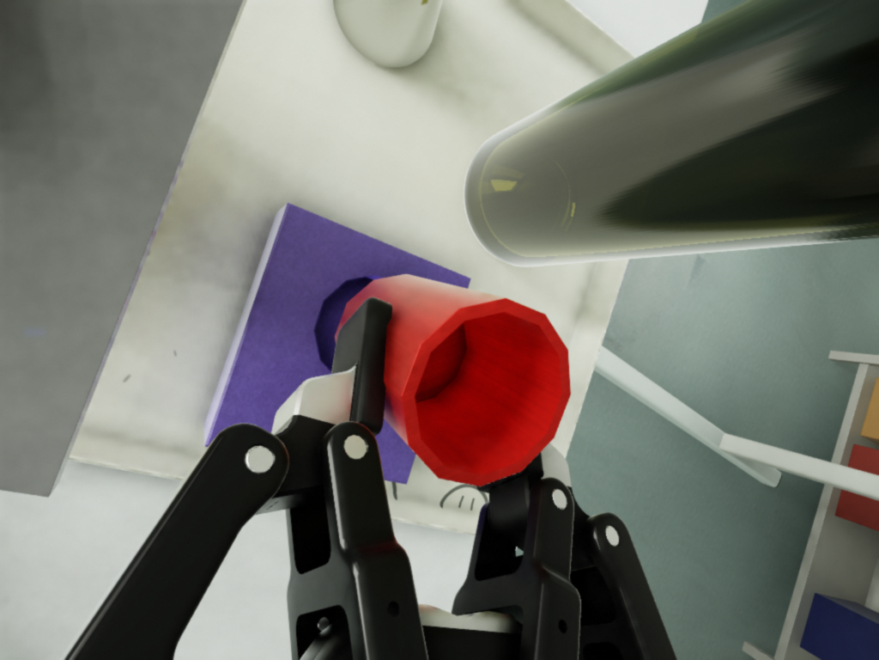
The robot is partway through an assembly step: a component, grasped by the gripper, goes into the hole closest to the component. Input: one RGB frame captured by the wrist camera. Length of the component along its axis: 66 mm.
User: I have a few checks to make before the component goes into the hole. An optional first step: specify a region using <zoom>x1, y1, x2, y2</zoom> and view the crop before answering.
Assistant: <zoom>210, 130, 560, 480</zoom>
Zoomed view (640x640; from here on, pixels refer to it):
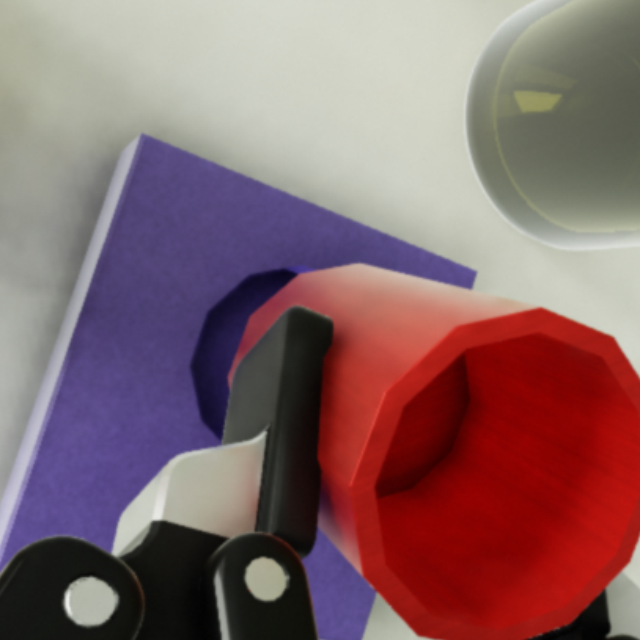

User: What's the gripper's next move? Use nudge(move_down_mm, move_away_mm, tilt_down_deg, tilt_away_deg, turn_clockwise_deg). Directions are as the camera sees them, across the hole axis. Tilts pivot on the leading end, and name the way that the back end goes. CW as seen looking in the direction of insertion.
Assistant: nudge(0.2, -0.1, -6, 0, 0)
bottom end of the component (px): (345, 381)
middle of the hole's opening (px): (295, 369)
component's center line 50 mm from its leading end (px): (462, 451)
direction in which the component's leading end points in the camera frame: [-0.40, -0.18, 0.90]
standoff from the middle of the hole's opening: 31 mm
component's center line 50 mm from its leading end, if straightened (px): (471, 413)
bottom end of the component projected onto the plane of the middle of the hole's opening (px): (296, 369)
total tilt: 6°
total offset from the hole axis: 0 mm
